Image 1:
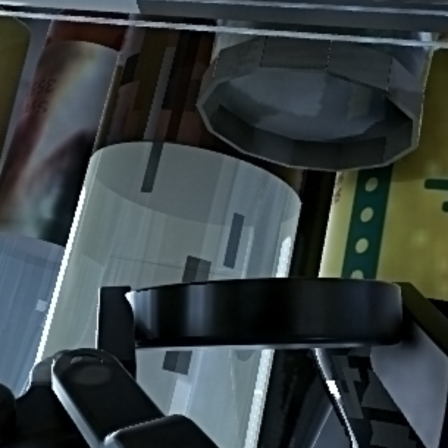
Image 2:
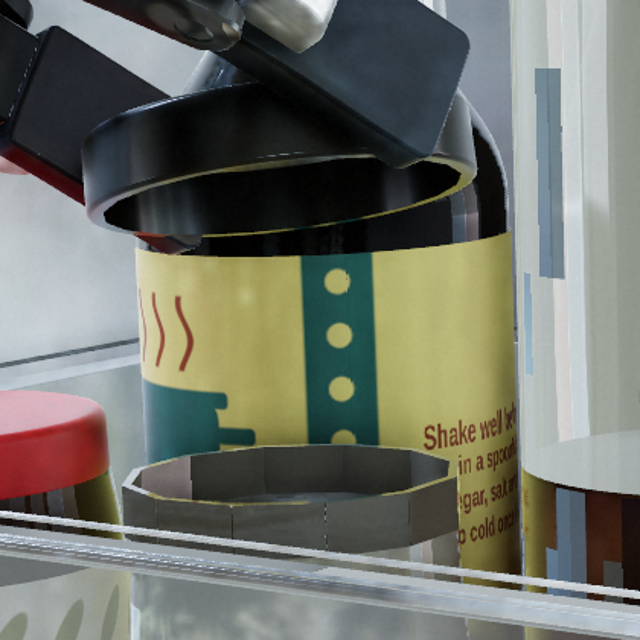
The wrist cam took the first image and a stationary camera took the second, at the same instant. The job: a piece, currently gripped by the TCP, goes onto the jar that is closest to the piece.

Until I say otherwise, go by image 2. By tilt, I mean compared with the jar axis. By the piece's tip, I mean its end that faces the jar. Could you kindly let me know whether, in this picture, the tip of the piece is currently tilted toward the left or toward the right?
The tip is tilted toward the right.
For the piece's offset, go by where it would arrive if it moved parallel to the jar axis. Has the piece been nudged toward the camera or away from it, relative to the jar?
Toward it
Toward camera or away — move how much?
3.7 mm away from the camera.
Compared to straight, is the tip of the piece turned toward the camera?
Yes
